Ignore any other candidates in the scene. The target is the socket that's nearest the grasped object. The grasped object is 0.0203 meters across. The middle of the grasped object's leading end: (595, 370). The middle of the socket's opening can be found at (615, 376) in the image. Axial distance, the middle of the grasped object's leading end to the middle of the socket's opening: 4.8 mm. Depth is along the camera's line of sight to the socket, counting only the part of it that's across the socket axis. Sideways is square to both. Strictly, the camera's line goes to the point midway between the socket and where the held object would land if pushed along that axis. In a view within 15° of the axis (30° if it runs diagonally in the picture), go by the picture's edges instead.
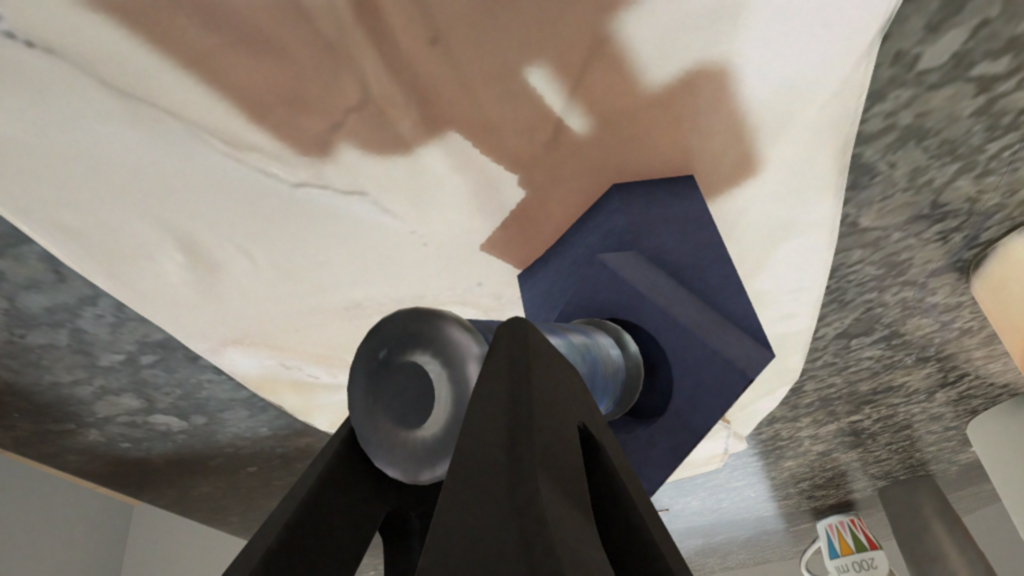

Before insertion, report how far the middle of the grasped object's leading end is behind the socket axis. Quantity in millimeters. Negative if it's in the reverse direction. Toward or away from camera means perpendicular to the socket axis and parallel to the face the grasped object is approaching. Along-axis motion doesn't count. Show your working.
Leading end at (595, 370), socket at (615, 376)
Gap along the axis ≈ 4.8 mm
Pushed straight in, it lands at (605, 365)
Its miss has a component of 3.5 px away from the viewer
Scale that way ≈ 4.35 px/mm
Offset = 3.5 / 4.35 = 0.8 mm
Answer: 0.8

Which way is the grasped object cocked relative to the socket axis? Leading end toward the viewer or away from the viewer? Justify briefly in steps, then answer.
Leading end at (595, 370)
50 mm back along its center line: (449, 389)
If it were straight, that would be at (431, 448)
The difference has a component of 36.8 px toward the viewer
At about 5.82 px/mm, that's 36.8 / 5.82 = 6.3 mm
Its rear end leans asin(6.3 / 50) = 7° that way, so its leading end points away from the viewer
Answer: away

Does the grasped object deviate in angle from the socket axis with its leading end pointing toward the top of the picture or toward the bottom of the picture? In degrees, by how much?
down, 6°
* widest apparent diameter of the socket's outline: 121 px
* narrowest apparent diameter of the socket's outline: 106 px
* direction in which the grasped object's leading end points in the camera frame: [0.49, 0.07, 0.87]
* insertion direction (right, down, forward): [0.54, -0.09, 0.84]
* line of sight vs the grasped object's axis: 22°
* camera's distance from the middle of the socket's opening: 12.4 cm
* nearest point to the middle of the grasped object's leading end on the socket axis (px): (605, 381)
